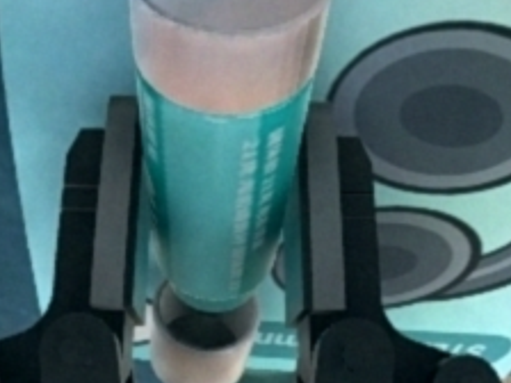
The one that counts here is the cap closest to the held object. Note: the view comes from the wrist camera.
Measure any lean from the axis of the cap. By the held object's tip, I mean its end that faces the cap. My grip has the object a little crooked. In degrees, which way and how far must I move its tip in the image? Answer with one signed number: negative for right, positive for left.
4°
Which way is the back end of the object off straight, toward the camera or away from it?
Toward the camera, by 8°.
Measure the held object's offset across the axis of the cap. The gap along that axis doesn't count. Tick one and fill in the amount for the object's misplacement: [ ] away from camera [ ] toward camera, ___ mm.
Away from camera, 2 mm
